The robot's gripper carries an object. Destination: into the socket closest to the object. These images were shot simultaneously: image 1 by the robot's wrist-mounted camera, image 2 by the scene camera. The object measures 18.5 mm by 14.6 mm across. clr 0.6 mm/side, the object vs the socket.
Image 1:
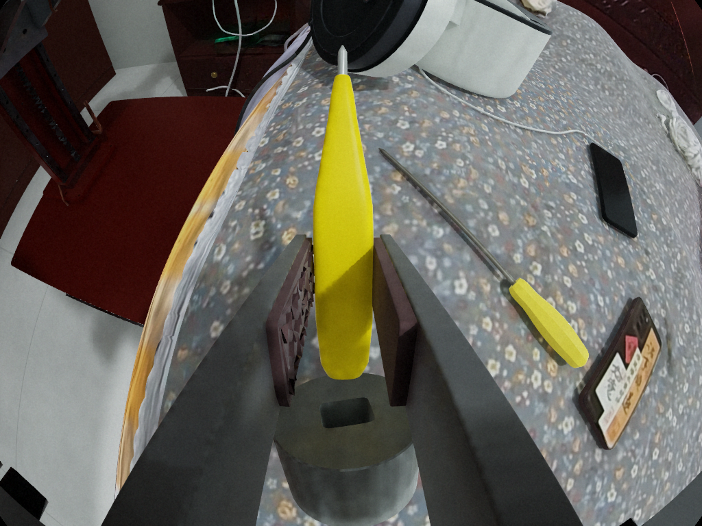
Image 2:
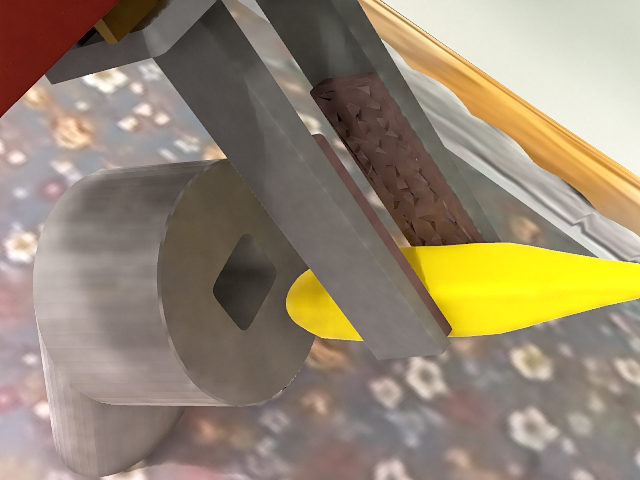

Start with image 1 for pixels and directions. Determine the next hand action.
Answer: Tilt the object's back end 3.5° left and 4.2° farther from the camera, pivoting on its leading end. Twist it 5.9° counterclockwise, as seen from its back end. Shift the object 1 mm left and 5 mm closer to the camera. Then slide it straight in.
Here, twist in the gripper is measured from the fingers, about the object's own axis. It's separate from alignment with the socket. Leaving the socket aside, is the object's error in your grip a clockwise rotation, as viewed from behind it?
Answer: No
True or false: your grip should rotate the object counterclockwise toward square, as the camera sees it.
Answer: False
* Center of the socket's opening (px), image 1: [346, 412]
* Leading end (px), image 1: [344, 371]
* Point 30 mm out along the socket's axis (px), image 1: [339, 344]
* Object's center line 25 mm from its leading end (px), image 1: [343, 311]
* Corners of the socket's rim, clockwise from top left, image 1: [318, 403], [367, 396], [376, 420], [322, 429]
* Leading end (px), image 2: [305, 298]
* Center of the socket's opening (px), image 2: [245, 281]
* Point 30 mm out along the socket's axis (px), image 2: [344, 277]
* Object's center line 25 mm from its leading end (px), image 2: [383, 294]
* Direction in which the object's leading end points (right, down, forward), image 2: [-0.71, 0.05, 0.71]
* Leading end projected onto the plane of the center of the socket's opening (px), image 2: [254, 299]
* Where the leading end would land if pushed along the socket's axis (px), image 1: [347, 403]
